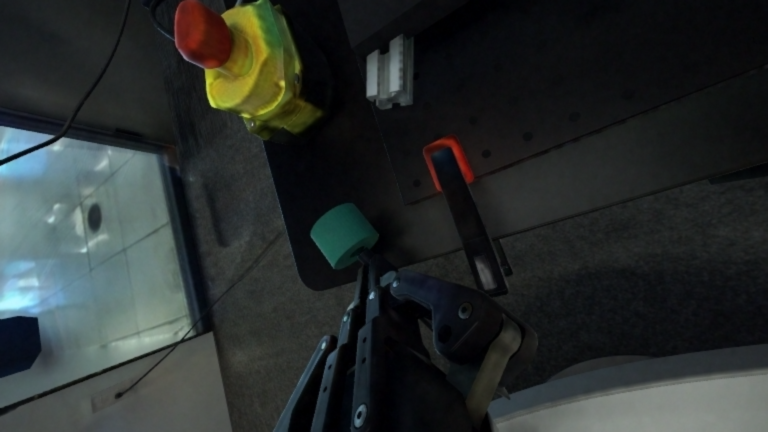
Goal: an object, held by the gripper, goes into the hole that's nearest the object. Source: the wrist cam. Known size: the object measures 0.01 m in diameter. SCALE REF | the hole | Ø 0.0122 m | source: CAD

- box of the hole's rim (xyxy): [349, 246, 364, 257]
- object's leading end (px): (361, 251)
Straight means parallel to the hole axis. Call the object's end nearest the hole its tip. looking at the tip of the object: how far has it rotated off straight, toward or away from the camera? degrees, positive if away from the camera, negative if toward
-16°
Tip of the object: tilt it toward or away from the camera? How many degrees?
Away, 16°
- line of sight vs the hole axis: 75 degrees
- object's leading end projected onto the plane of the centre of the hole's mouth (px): (360, 249)
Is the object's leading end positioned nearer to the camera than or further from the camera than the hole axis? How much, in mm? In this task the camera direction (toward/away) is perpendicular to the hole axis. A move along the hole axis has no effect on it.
Unclear from this view: probably between 5.0 mm nearer and 7.0 mm further. I'd look again from closer, or from another side.
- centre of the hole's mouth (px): (357, 251)
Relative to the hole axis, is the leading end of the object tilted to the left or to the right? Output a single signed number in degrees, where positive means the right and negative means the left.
-8
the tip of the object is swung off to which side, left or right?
left
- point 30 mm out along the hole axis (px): (384, 287)
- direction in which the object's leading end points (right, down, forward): [-0.71, -0.70, 0.00]
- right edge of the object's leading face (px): (366, 246)
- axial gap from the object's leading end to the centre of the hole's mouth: 1.9 mm
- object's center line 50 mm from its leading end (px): (413, 303)
